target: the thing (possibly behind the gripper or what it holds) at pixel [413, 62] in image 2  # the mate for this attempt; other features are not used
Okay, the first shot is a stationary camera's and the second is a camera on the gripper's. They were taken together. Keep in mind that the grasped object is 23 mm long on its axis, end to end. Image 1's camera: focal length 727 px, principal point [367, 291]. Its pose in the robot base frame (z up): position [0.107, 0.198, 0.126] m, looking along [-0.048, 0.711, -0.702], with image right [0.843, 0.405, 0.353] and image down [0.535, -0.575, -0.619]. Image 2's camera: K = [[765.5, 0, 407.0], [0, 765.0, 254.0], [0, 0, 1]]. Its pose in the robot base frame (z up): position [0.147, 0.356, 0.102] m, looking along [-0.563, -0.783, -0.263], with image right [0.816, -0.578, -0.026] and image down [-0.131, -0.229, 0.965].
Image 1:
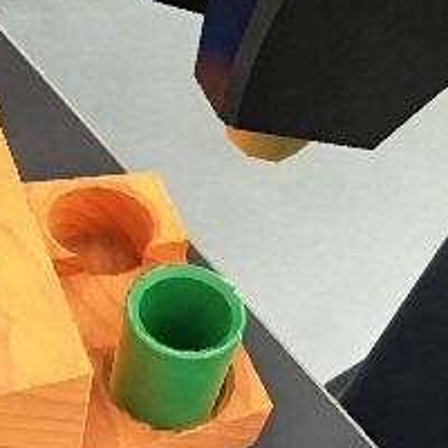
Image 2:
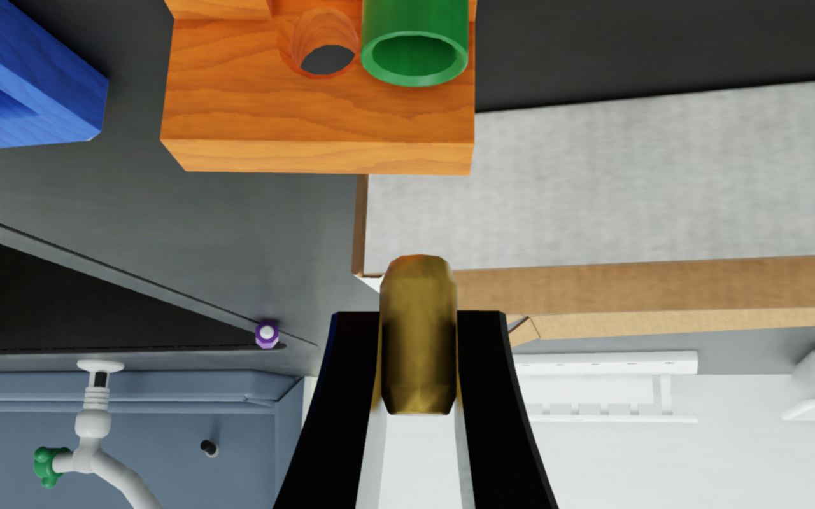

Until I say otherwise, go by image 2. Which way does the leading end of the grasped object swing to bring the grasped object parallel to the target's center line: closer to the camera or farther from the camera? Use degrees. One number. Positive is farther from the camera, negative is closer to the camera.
1
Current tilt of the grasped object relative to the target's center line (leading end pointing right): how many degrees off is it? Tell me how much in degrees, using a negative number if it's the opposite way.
-1
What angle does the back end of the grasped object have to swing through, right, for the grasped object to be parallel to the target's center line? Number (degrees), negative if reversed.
-1
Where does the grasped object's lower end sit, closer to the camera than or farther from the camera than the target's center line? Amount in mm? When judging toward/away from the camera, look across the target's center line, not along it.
2.1 mm closer
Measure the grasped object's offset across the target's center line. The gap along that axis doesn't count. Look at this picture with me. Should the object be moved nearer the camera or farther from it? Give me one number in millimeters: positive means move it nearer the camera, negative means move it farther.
-2.1 mm
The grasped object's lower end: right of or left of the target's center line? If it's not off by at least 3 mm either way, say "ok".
ok
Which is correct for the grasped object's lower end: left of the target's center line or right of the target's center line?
Right
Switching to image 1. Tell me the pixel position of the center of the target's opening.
[187, 308]
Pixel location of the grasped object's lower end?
[262, 138]
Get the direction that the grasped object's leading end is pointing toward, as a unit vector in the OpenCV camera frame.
[-0.35, 0.60, 0.72]
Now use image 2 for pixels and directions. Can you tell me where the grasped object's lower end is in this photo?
[419, 260]
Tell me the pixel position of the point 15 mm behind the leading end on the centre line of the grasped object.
[419, 359]
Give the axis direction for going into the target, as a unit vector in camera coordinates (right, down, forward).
[0.03, -0.96, 0.26]
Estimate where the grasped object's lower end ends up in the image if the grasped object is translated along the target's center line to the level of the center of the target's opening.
[424, 55]
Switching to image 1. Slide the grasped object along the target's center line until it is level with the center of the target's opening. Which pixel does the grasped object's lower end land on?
[204, 314]
